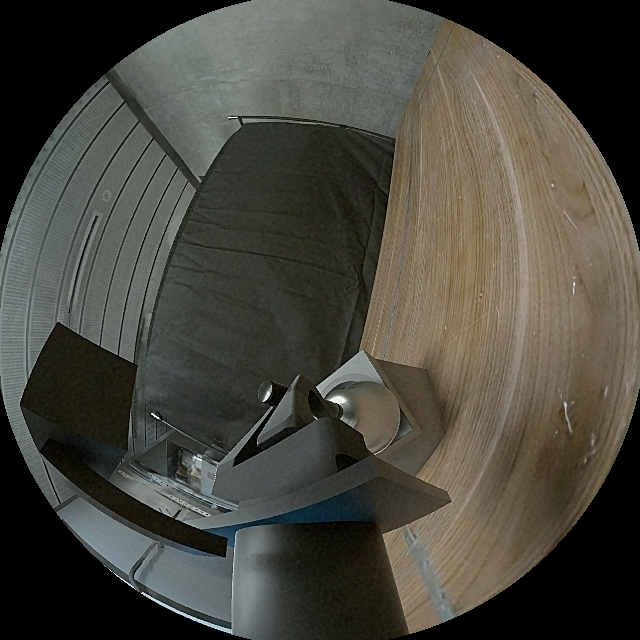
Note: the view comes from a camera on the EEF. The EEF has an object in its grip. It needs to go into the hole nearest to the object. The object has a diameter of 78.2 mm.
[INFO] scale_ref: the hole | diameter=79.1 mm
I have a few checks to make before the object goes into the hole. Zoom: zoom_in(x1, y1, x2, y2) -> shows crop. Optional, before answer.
zoom_in(220, 290, 500, 570)
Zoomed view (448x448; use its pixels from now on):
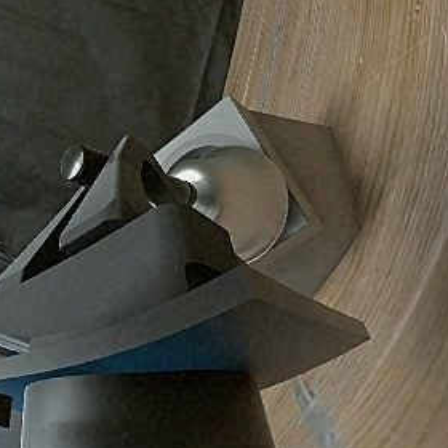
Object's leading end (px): (227, 206)
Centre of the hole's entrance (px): (201, 200)
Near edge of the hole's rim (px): (252, 216)
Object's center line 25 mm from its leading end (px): (208, 201)
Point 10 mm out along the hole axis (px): (193, 197)
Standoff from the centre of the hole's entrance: 6.4 mm
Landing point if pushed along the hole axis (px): (232, 207)

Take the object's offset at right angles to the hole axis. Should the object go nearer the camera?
No

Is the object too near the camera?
Yes

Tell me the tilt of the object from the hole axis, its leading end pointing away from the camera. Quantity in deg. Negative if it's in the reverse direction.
5

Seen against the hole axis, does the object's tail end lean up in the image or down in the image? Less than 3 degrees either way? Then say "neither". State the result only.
neither
